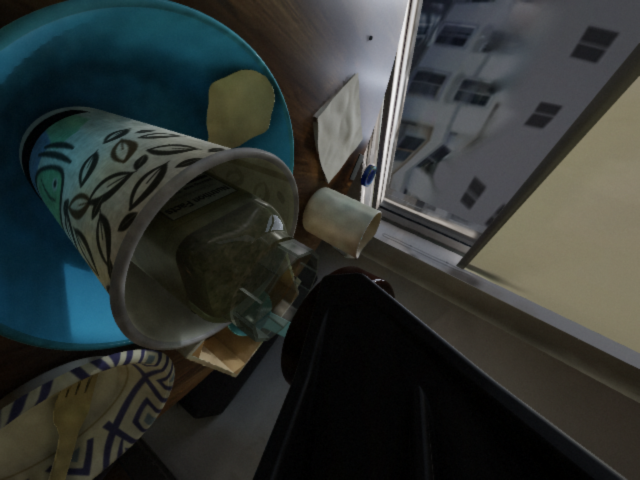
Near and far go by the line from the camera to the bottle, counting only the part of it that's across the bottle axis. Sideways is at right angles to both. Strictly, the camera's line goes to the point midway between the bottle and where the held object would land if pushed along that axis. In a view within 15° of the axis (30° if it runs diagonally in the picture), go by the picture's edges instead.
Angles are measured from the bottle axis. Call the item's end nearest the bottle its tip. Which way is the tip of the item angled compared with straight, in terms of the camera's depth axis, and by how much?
Away from the camera, 20°

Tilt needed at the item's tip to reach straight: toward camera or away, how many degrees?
Toward, 20°
